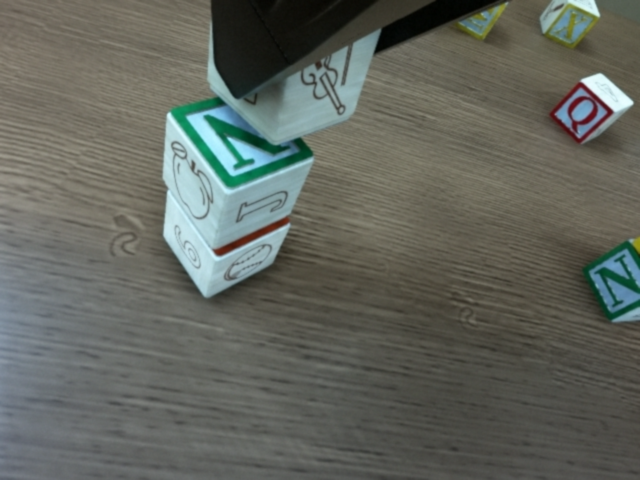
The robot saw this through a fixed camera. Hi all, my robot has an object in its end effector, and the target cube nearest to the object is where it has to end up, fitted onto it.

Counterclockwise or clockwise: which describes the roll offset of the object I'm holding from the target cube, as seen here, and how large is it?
Counterclockwise, 2°.
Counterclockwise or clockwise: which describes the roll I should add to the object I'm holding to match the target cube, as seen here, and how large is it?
Clockwise, 2°.
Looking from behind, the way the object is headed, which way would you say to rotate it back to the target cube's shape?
Clockwise.
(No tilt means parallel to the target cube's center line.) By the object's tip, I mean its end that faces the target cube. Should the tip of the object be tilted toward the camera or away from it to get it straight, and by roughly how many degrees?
Away from the camera, 7°
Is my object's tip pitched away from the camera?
No.
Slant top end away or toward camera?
toward
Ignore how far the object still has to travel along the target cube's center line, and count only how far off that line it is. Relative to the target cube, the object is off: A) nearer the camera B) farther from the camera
B
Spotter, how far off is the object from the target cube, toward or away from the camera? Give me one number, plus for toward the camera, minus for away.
-11.2 mm
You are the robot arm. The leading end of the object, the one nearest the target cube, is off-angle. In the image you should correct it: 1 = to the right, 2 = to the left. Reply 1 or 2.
2
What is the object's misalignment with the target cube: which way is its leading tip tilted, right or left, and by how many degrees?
Right, 6 degrees
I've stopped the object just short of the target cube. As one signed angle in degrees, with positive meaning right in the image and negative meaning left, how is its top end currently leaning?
-6°
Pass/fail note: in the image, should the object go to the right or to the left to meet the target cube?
To the left
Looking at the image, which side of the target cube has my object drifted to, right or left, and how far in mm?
Right, 7.2 mm
